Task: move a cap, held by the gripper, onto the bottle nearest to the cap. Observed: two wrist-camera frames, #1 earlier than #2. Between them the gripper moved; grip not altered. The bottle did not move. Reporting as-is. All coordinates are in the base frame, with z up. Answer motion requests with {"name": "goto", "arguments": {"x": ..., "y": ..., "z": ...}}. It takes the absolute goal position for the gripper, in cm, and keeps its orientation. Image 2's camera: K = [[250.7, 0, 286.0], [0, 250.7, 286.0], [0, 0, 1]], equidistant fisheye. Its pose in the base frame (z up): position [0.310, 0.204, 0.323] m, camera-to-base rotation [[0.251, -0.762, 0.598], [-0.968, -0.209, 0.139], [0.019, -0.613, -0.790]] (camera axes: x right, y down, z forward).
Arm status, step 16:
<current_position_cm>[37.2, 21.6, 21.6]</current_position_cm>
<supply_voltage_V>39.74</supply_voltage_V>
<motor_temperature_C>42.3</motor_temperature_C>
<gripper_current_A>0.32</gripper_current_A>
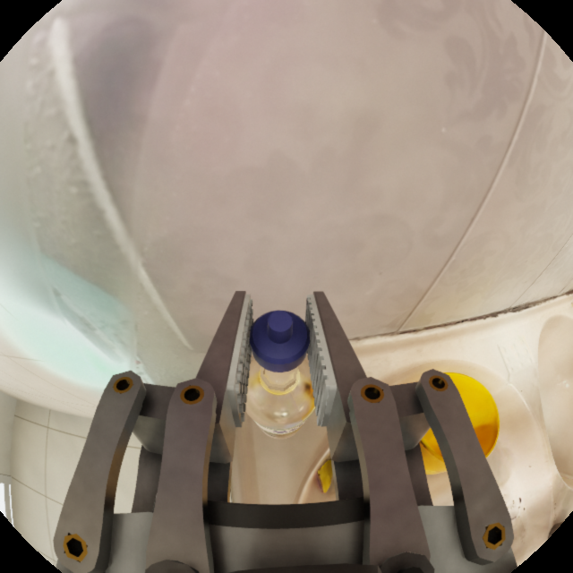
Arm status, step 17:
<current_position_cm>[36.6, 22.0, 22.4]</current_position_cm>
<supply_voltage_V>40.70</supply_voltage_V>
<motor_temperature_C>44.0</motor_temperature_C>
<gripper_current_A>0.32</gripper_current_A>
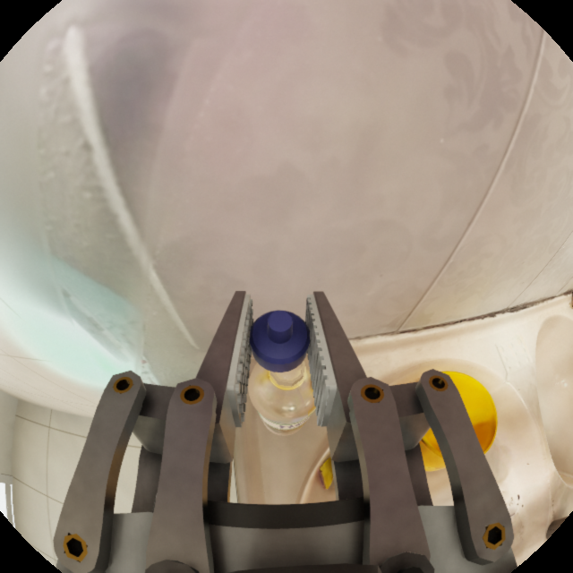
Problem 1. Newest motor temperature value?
44.0 C
